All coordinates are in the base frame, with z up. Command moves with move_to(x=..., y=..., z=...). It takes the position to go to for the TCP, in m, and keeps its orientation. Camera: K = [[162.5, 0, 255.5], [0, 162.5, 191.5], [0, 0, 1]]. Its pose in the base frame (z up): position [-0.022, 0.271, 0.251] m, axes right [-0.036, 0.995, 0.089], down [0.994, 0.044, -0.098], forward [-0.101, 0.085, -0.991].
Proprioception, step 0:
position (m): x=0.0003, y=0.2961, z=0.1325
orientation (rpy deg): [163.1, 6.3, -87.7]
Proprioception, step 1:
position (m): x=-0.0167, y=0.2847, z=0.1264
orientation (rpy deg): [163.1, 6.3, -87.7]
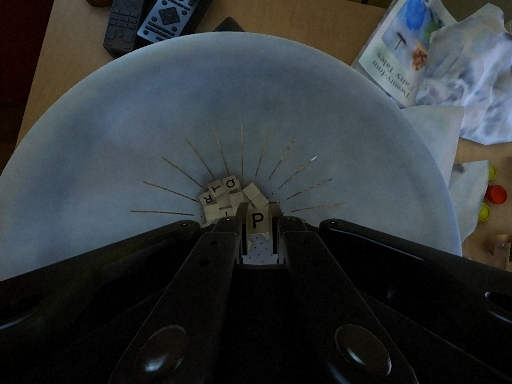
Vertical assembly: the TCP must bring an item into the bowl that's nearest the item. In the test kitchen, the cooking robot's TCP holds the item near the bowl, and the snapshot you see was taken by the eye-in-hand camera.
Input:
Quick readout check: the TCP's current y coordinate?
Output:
0.2847
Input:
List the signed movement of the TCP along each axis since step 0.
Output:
x=-0.0170, y=-0.0114, z=-0.0061
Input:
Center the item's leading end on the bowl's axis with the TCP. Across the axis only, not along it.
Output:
move_to(x=-0.0056, y=0.2748, z=0.1264)
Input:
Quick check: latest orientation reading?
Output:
[163.1, 6.3, -87.7]
